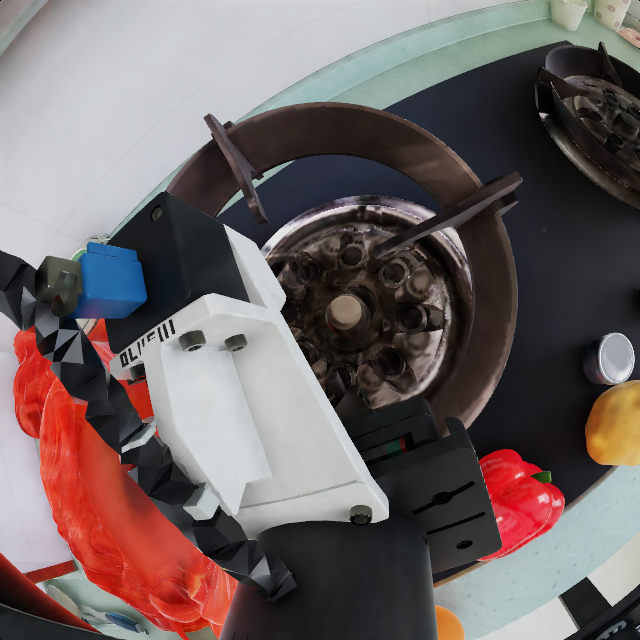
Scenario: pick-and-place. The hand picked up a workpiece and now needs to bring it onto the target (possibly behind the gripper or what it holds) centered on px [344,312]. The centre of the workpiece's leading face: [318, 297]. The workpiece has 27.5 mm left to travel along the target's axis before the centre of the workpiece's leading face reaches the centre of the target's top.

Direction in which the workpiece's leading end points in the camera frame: [0.27, -0.03, 0.96]
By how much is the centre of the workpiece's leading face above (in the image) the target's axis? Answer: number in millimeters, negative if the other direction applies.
4.3
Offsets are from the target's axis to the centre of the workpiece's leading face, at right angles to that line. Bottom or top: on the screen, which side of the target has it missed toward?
top
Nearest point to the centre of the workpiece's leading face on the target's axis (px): [334, 302]
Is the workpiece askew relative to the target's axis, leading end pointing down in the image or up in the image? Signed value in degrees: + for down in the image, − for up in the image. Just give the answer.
-14
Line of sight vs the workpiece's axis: 16 degrees
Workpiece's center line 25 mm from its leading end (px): [306, 296]
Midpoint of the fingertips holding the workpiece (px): [351, 397]
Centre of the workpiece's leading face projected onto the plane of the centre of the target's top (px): [329, 308]
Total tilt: 14 degrees
